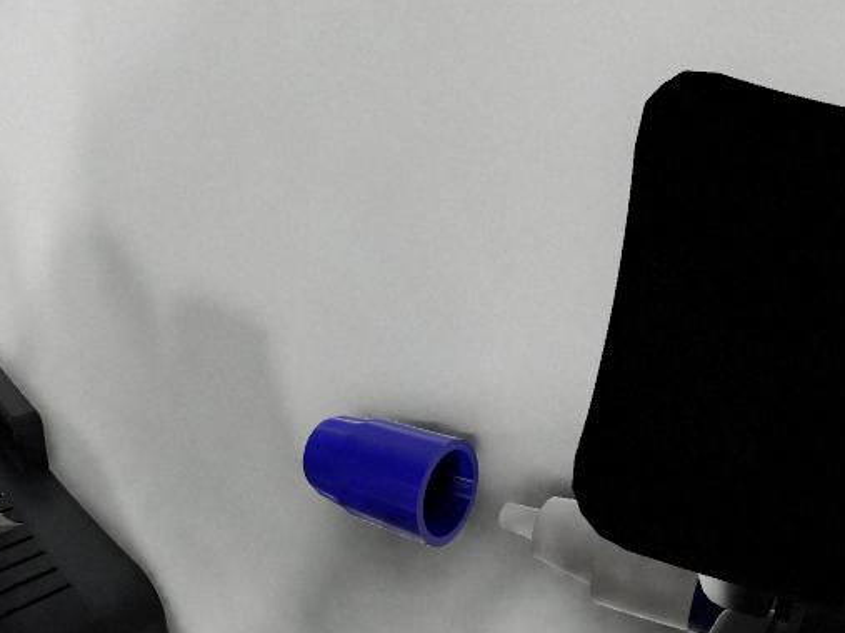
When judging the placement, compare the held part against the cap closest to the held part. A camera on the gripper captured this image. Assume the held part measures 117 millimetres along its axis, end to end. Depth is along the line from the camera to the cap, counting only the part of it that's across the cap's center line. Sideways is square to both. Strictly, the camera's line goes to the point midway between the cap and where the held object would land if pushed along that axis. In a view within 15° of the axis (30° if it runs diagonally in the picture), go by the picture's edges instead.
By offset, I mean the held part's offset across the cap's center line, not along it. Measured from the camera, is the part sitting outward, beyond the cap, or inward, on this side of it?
Outward
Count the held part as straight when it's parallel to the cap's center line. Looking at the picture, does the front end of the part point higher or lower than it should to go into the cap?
higher
